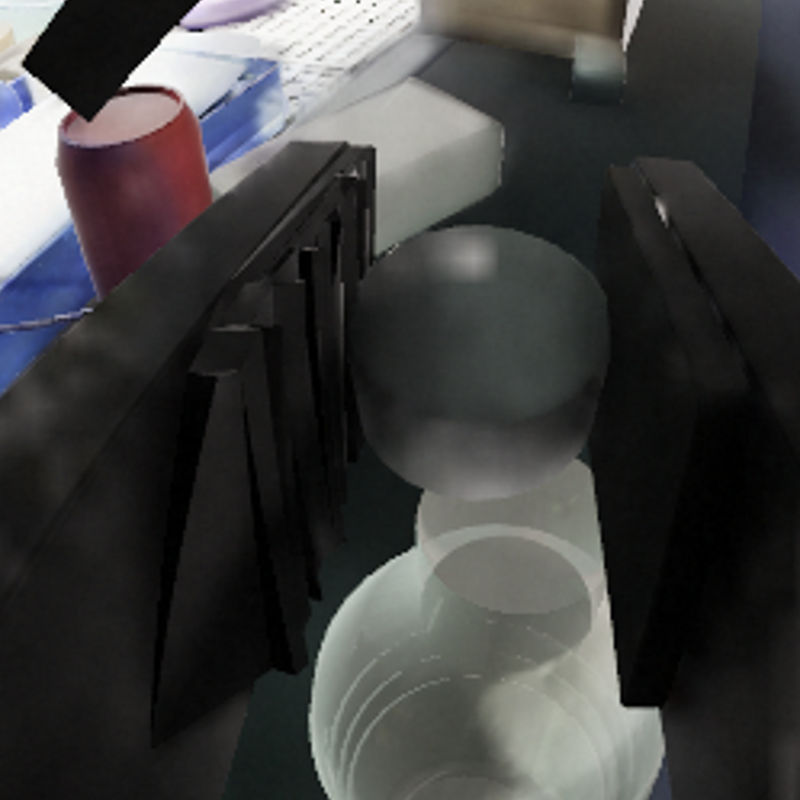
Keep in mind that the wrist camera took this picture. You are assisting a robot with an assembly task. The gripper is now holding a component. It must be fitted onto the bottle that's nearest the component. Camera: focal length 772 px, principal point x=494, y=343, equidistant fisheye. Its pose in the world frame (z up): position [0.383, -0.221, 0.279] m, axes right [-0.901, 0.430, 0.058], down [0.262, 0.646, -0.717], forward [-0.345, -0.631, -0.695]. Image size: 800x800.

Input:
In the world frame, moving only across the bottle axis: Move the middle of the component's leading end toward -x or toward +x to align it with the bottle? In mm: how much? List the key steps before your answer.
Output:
Move to the right ≈ 5.9 mm, along [-0.86, 0.50, 0.00]
Move further from the camera ≈ -9.1 mm, along [-0.50, -0.86, 0.00]
x: 5.9 × -0.86 + -9.1 × -0.5 = -0.5 mm
So: -x, 0.5 mm
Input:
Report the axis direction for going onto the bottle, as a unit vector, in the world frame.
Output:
[0.00, 0.00, -1.00]
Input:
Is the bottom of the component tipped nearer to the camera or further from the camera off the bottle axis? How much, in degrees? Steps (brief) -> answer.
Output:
Bottom at x=476, y=398
10 mm back along its center line: x=478, y=338
If it were straight, that would be at x=480, y=329
The difference has a component of 8.9 px nearer to the camera
At about 7.22 px/mm, that's 8.9 / 7.22 = 1.2 mm
Its rear end leans asin(1.2 / 10) = 7° that way, so its bottom points further from the camera
So: Further, 7°
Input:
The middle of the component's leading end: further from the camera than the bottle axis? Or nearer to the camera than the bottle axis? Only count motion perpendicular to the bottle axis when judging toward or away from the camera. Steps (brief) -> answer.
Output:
Bottom at x=476, y=398, bottle at x=520, y=521
Gap along the axis ≈ 8.6 mm
Pushed straight on, it lands at x=473, y=449
Its miss has a component of 67.5 px further from the camera
Scale that way ≈ 7.39 px/mm
Offset = 67.5 / 7.39 = 9.1 mm
So: Further
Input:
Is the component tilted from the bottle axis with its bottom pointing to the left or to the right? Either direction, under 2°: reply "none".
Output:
none
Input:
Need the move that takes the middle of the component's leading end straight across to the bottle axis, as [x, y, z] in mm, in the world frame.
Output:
[-0.5, 10.9, 0.0]
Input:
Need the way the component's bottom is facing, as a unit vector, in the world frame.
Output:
[-0.07, -0.10, -0.99]
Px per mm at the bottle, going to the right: 9.4
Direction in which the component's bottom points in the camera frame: [-0.04, 0.63, 0.78]
